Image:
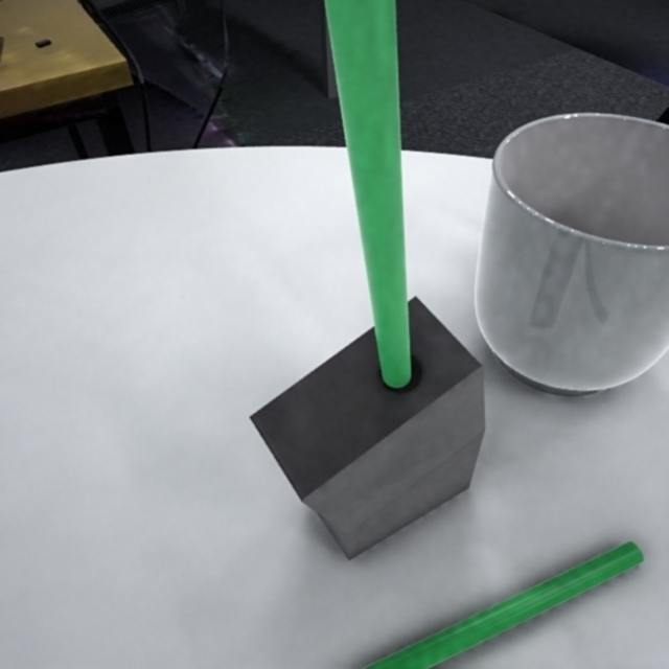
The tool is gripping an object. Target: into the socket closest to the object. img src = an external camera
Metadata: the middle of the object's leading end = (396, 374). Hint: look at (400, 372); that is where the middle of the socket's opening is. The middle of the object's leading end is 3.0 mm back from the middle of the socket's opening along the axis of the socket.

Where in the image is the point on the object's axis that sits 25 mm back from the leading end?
(392, 331)
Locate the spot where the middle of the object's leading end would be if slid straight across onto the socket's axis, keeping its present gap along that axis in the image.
(399, 368)
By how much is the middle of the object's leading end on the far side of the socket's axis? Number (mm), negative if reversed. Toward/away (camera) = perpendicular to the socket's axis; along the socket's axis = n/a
-1.3
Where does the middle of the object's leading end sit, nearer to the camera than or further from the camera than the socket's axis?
Nearer
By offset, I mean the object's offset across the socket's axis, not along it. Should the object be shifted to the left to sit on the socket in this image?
No
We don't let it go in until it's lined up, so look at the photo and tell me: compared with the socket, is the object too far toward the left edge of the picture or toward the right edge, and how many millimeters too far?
Toward the left edge, 1.2 mm
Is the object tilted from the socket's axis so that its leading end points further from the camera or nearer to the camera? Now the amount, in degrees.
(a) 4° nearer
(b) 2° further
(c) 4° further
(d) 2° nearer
b
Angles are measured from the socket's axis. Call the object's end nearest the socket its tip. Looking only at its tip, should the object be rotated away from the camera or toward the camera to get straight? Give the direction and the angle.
Toward the camera, 2°
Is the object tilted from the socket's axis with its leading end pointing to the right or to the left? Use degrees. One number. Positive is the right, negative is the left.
-6
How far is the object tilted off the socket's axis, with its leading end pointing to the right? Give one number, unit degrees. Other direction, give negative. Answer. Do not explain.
-6
